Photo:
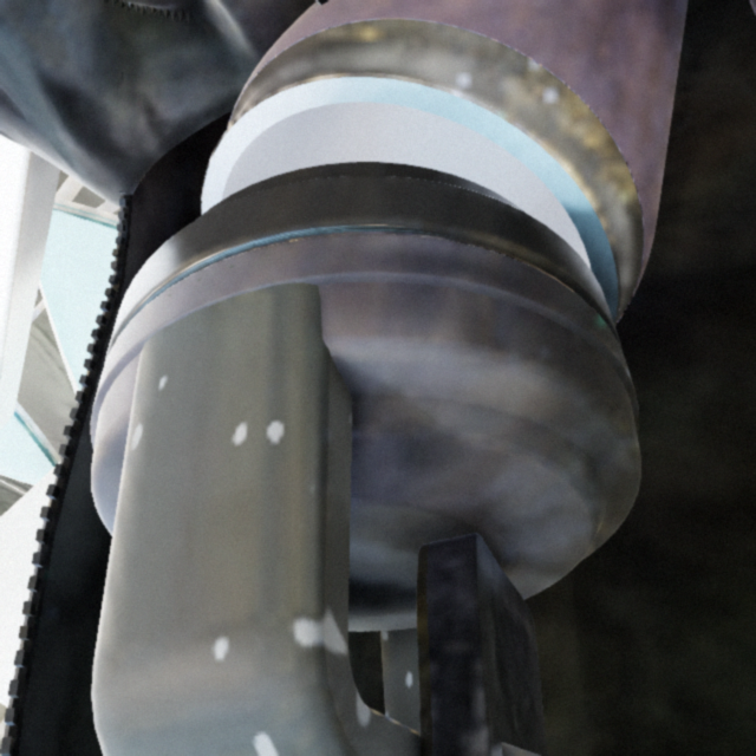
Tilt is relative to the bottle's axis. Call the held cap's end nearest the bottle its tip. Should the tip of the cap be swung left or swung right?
It should be swung right.

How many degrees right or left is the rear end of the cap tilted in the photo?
20° right.

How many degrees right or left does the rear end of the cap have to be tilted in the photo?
20° left.
